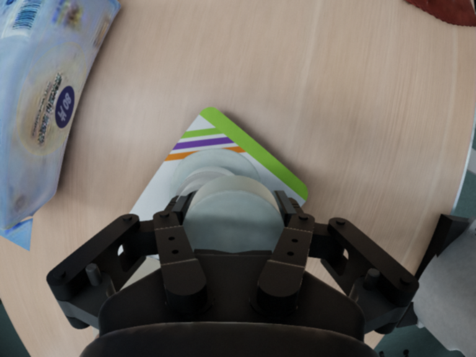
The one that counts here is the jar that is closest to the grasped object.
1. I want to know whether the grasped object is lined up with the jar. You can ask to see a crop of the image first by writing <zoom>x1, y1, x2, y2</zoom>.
<zoom>140, 150, 320, 330</zoom>
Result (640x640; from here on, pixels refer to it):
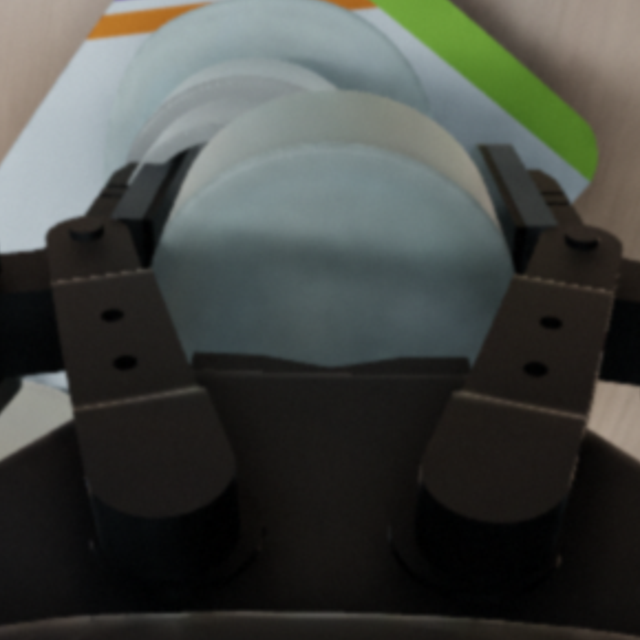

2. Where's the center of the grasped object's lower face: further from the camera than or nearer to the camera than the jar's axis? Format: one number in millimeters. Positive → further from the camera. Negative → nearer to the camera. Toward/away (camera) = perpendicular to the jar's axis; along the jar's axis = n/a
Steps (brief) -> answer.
Leading end at (333, 242), jar at (238, 244)
Gap along the axis ≈ 5.3 mm
Pushed straight on, it lands at (334, 230)
Its miss has a component of 28.6 px nearer to the camera
Scale that way ≈ 5.32 px/mm
Offset = 28.6 / 5.32 = 5.4 mm
Final answer: -5.4

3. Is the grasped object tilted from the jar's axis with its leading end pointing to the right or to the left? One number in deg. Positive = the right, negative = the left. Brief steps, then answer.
Leading end at (333, 242)
20 mm back along its center line: (332, 307)
If it were straight, that would be at (332, 296)
The difference has a component of 1.8 px to the right
At about 6.92 px/mm, that's 1.8 / 6.92 = 0.3 mm
Its back end leans asin(0.3 / 20) = 1° that way, so its leading end points to the left
Final answer: -1

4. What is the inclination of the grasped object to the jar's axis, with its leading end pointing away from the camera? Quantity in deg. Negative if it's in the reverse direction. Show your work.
Leading end at (333, 242)
20 mm back along its center line: (332, 307)
If it were straight, that would be at (332, 296)
The difference has a component of 11.1 px further from the camera
At about 6.13 px/mm, that's 11.1 / 6.13 = 1.8 mm
Its back end leans asin(1.8 / 20) = 5° that way, so its leading end points nearer to the camera
Final answer: -5

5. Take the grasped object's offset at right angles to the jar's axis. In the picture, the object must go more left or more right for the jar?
More left

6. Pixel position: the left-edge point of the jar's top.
(114, 222)

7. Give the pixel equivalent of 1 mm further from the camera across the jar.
5.2

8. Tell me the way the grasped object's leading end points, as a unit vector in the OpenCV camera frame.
[-0.01, -0.32, 0.95]

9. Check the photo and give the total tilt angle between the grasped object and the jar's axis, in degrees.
5
